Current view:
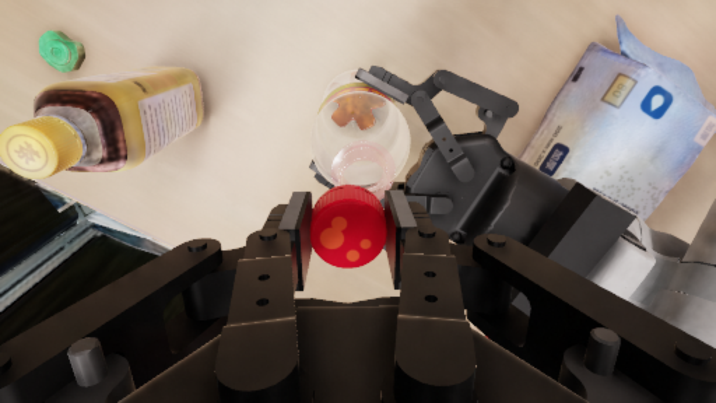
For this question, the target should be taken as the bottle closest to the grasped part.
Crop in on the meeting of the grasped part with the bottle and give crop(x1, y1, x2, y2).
crop(290, 140, 440, 290)
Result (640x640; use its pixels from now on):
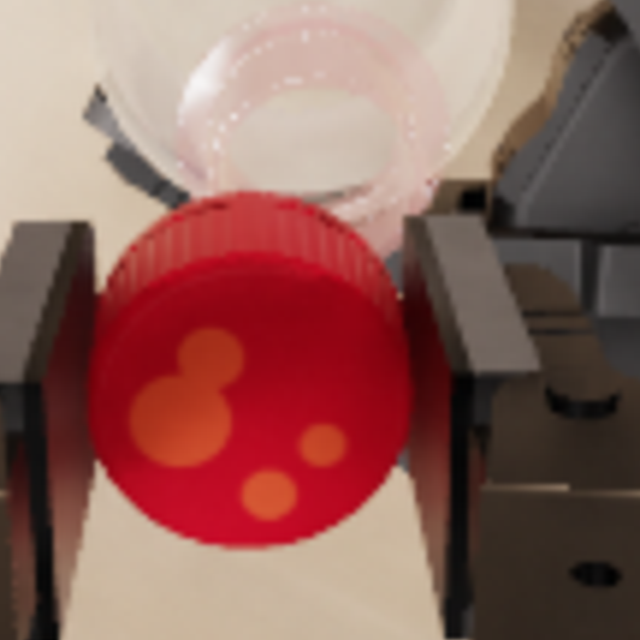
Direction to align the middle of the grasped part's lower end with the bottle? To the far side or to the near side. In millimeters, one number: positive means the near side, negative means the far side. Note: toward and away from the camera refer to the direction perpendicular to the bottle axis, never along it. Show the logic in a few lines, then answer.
Leading end at (249, 337), bottle at (317, 182)
Gap along the axis ≈ 32.8 mm
Pushed straight on, it lands at (244, 212)
Its miss has a component of 23.3 px to the far side
Scale that way ≈ 8.42 px/mm
Offset = 23.3 / 8.42 = 2.8 mm
Answer: 2.8
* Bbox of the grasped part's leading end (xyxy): [94, 190, 402, 474]
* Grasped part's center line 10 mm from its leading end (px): (250, 383)
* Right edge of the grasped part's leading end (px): (402, 322)
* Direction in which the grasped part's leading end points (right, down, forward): [-0.04, -0.37, 0.93]
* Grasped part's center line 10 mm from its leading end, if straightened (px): (251, 384)
